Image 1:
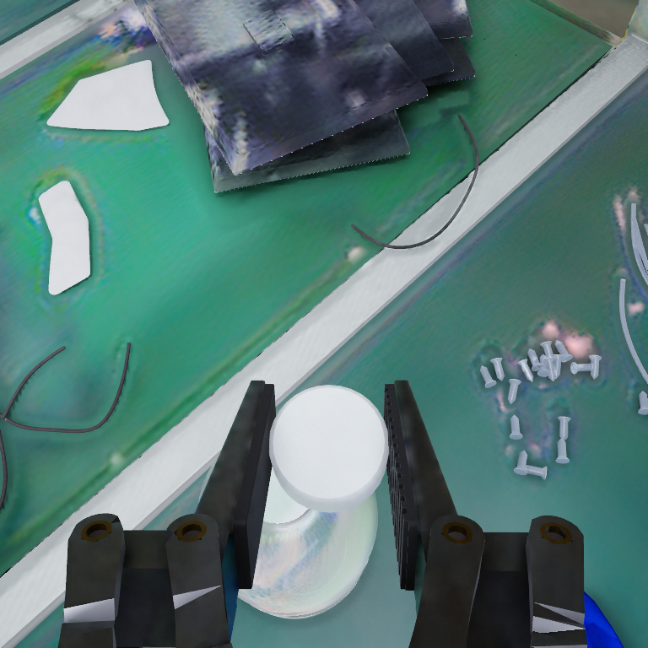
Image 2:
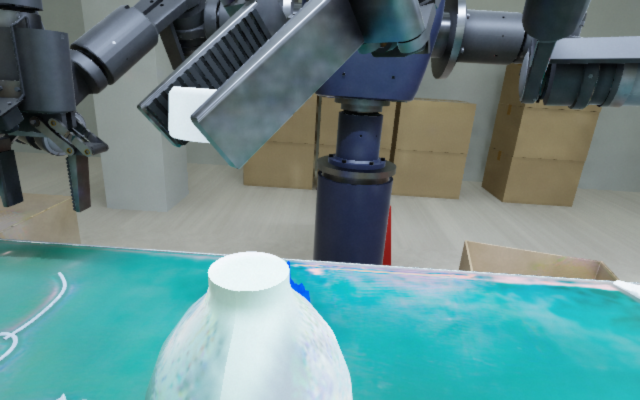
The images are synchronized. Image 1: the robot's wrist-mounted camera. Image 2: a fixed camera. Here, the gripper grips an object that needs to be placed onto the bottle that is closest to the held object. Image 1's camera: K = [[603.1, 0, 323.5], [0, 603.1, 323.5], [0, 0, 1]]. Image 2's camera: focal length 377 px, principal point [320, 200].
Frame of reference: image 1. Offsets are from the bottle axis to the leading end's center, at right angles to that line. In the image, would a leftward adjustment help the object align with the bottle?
Yes
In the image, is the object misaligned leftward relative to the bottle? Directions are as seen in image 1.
No
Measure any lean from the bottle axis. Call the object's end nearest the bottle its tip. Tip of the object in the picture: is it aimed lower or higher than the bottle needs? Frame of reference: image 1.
higher
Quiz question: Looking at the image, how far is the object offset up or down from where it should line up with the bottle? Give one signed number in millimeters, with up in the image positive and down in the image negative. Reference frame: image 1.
-1.0 mm
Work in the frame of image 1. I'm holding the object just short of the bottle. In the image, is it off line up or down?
down
